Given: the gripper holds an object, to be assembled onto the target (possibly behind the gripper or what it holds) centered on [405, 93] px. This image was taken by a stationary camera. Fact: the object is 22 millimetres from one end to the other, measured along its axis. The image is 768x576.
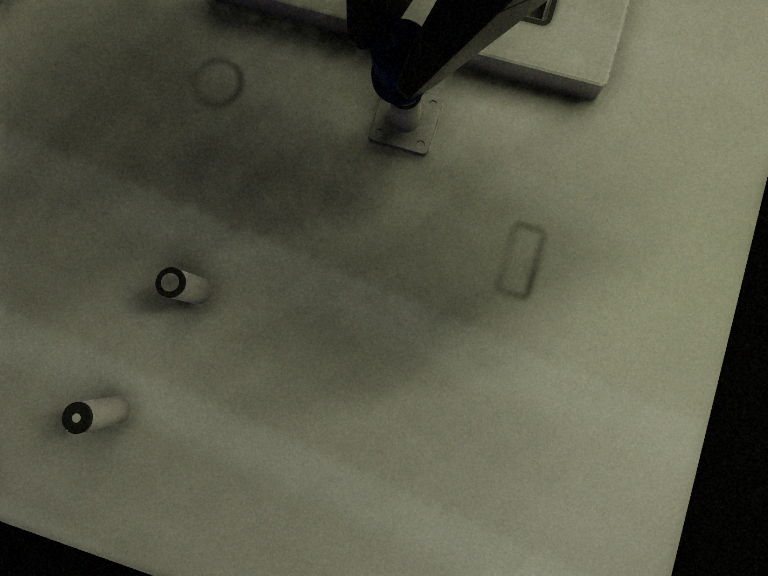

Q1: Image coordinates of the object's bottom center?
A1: [400, 78]

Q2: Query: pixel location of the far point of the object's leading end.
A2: [400, 50]

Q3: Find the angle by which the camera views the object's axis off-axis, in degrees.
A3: 27

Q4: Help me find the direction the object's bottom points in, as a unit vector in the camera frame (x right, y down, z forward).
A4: [0.04, 0.10, 0.99]

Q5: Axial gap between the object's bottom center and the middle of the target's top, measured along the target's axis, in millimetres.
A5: 5.2 mm

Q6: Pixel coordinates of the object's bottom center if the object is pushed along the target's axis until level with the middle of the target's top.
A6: [400, 88]

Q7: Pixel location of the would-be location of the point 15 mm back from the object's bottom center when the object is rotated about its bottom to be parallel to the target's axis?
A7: [399, 44]

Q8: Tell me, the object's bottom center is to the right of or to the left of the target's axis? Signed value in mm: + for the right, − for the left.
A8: -1.2

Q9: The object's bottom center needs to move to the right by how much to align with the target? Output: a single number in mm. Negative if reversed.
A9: 1.2

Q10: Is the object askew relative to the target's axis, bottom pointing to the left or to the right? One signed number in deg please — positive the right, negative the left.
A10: 0

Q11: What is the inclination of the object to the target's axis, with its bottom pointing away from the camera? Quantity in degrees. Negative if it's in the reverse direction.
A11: 1

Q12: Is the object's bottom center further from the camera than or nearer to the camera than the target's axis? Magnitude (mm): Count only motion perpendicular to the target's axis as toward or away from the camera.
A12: 1.4 mm further

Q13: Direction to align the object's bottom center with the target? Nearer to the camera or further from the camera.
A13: Nearer

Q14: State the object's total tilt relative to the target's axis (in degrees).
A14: 1
